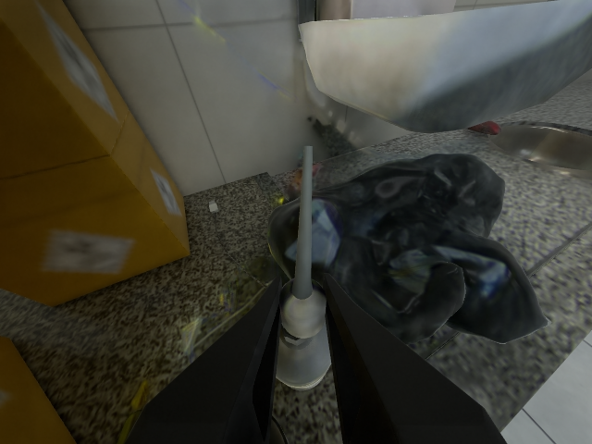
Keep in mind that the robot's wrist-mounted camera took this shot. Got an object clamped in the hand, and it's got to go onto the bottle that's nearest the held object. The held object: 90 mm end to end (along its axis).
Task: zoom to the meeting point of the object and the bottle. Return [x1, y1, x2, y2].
[210, 200, 370, 360]
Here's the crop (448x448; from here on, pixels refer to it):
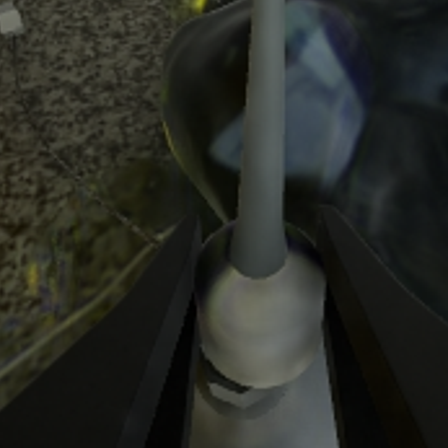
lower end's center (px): (260, 323)
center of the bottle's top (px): (239, 342)
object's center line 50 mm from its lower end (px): (254, 143)
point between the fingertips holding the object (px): (258, 233)
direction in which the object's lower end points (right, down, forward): [0.04, 0.83, 0.55]
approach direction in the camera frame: [0.05, 0.68, 0.73]
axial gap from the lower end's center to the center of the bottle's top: 11.5 mm
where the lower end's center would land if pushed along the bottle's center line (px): (261, 340)
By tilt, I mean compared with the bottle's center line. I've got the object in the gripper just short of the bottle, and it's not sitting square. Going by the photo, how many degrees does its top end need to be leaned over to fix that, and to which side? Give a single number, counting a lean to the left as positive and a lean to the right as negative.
2°
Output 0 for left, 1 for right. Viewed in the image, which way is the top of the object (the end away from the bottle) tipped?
1
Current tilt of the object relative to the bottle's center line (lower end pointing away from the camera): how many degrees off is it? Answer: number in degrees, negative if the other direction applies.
-13
